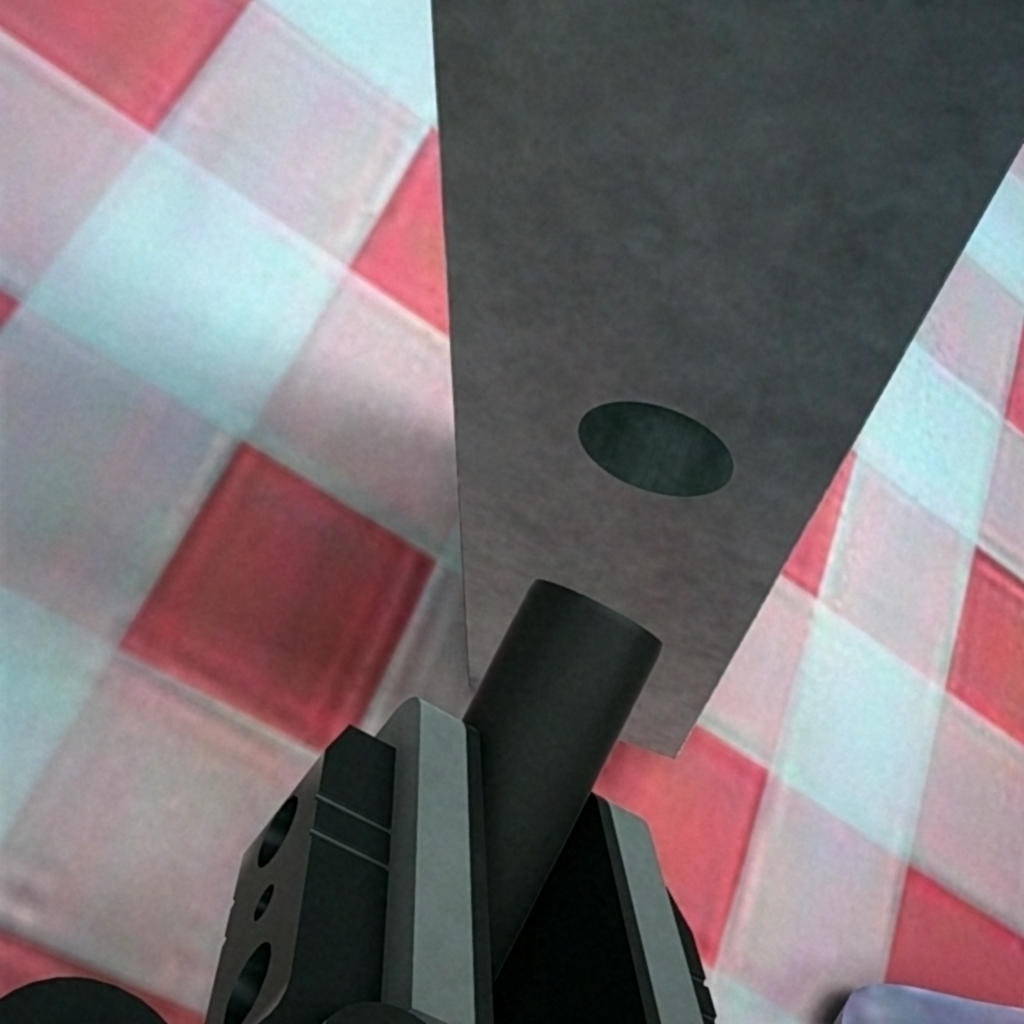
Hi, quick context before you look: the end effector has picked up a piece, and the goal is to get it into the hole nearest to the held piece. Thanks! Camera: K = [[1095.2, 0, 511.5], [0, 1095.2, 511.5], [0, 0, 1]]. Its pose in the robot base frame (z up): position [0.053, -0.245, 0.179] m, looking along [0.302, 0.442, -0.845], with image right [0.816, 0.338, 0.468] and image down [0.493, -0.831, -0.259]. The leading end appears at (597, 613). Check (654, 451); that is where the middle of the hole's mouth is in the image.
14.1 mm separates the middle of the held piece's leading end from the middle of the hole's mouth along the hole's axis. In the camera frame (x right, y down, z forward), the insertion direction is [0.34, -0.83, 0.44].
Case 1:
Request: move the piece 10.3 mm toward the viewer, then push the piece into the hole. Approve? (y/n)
No. Swing the piece's tail end 7.5° to the right and 14.9° toward the viewer, pivoting on its leading end. Then make that move, and slide it straight in.
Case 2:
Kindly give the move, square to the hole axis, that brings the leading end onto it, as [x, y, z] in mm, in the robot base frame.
[-4.5, 0.0, 9.2]
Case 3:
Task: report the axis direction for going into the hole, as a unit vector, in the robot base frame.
[0.00, 1.00, 0.00]
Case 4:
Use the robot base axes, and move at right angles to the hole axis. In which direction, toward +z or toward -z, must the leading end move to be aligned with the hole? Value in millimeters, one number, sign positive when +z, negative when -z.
9.2
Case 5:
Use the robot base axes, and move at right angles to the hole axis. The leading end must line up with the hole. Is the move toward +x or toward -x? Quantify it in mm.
-x, 4.5 mm
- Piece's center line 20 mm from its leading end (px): (506, 793)
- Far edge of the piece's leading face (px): (596, 623)
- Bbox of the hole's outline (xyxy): [578, 401, 733, 496]
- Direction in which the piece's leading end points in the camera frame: [0.46, -0.87, 0.18]
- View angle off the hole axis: 58.2°
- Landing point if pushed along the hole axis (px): (637, 499)
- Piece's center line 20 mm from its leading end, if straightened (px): (532, 799)
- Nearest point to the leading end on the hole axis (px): (612, 573)
